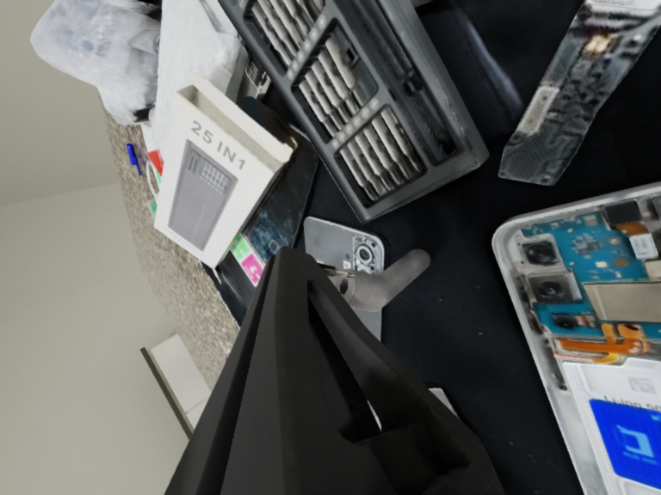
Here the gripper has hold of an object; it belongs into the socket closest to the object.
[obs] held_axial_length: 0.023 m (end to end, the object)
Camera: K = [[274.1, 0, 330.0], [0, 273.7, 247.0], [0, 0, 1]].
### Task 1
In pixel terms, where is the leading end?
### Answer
(354, 276)
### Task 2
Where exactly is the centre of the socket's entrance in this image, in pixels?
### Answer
(343, 286)
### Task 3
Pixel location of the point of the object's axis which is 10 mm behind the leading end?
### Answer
(331, 271)
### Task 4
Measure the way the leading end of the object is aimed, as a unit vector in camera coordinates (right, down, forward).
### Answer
[0.91, 0.23, 0.33]
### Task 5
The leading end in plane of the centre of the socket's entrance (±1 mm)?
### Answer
yes
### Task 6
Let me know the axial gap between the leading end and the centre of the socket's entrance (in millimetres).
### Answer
0.7
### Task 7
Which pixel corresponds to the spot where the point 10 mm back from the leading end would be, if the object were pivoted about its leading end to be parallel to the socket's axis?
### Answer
(332, 270)
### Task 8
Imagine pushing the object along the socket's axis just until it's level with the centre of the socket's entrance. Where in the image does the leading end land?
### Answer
(355, 276)
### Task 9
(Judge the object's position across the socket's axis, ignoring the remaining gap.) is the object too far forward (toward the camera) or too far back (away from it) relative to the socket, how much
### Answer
too far forward, 8.1 mm
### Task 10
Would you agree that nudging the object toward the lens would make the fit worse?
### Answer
Yes
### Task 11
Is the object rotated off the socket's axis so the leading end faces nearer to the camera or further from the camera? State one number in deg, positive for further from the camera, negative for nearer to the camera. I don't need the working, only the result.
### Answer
-4
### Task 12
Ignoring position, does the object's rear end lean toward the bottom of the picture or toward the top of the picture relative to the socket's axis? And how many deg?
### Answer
1 degree down
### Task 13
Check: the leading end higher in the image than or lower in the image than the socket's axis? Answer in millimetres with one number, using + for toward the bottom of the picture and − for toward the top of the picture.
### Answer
-5.2
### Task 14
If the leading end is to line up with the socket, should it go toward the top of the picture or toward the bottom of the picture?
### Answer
down
